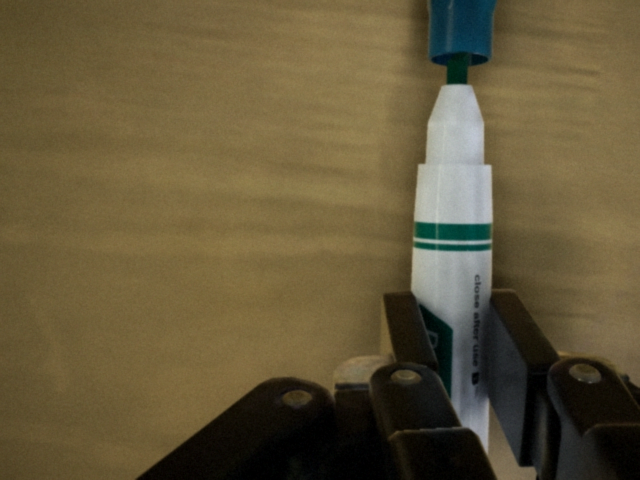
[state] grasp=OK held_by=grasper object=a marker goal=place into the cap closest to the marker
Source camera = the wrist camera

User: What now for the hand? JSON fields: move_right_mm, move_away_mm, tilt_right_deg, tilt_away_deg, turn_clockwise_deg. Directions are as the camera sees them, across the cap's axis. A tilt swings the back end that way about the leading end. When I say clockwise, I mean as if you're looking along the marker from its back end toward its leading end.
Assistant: {"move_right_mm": 0.1, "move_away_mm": 9.9, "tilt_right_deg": 0, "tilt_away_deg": -5, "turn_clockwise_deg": 0}
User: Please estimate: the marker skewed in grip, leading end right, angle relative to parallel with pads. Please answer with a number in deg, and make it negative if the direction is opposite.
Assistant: +2
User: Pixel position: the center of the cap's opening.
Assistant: x=459, y=59
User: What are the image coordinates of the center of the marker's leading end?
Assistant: x=459, y=51
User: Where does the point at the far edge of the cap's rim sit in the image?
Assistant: x=459, y=66
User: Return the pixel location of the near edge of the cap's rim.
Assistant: x=459, y=52
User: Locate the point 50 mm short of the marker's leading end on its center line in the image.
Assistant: x=452, y=280
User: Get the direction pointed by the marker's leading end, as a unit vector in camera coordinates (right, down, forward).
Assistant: [0.01, -1.00, -0.08]
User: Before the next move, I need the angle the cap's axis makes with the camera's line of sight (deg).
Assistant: 76°
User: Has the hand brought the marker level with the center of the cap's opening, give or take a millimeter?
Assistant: Yes
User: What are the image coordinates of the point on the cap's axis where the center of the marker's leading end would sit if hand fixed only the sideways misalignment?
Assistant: x=459, y=62
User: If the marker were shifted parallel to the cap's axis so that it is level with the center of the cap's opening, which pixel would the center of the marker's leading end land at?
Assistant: x=459, y=48
